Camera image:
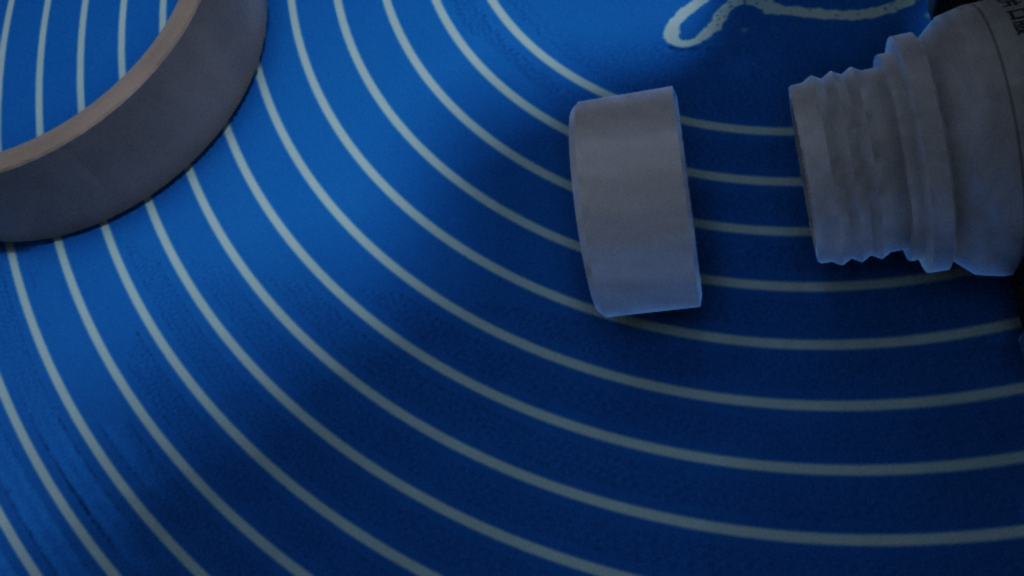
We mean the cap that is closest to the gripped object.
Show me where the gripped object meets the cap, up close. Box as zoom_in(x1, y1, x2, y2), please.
zoom_in(474, 0, 1024, 550)
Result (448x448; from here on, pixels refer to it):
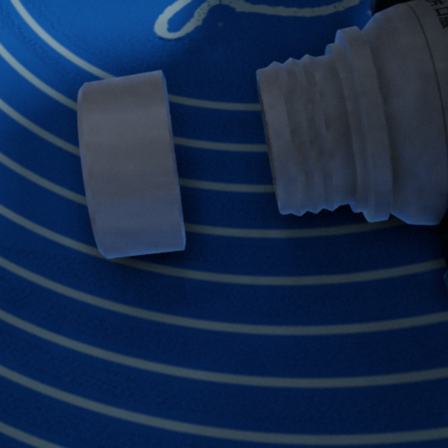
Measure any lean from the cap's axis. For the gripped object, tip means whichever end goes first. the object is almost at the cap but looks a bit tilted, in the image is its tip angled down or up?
its tip is angled down.
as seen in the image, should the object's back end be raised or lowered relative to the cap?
it should be lowered.
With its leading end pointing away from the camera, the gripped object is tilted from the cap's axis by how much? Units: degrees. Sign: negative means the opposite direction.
4.3
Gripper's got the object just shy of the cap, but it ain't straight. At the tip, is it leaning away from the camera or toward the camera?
Away
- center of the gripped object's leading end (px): [268, 142]
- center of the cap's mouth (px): [175, 160]
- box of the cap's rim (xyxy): [165, 82, 185, 237]
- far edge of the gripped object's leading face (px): [266, 142]
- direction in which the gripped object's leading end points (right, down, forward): [-0.95, 0.16, 0.26]
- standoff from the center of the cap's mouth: 15.8 mm
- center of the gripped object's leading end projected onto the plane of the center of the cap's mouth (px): [174, 155]
